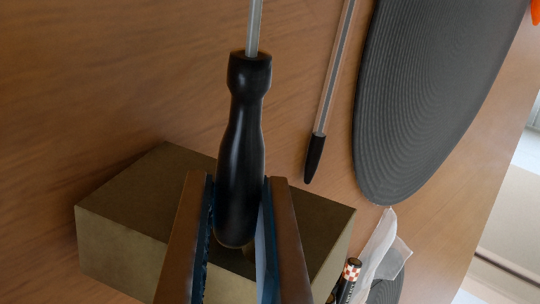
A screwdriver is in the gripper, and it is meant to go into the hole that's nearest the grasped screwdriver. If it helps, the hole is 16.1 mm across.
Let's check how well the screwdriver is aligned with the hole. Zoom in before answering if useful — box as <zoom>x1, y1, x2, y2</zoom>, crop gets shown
<zoom>130, 90, 340, 300</zoom>
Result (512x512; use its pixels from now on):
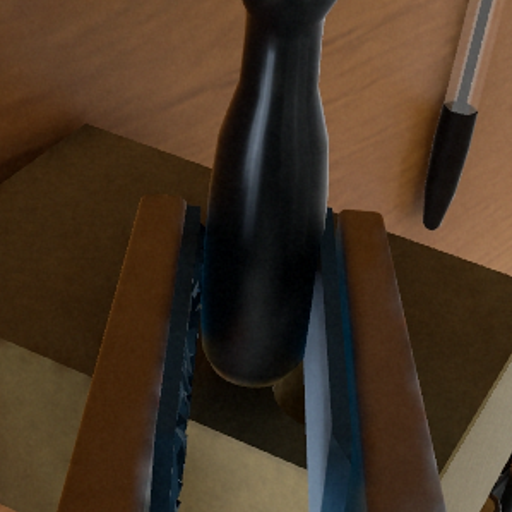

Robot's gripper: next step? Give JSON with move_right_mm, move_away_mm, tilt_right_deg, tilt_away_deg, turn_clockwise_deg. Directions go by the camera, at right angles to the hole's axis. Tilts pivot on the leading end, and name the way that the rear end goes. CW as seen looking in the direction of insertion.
{"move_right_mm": 11.3, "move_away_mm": -0.2, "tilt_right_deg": 0, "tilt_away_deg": -1, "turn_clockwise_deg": 0}
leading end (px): (252, 365)
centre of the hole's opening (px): (331, 391)
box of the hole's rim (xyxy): [273, 353, 388, 431]
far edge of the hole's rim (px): (333, 353)
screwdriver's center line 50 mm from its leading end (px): (283, 40)
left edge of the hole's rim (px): (272, 384)
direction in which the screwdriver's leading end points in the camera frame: [-0.11, 0.86, 0.50]
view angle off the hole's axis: 49°
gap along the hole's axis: 2.8 mm
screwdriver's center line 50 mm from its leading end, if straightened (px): (282, 43)
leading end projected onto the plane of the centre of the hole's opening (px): (250, 381)
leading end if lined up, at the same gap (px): (333, 376)
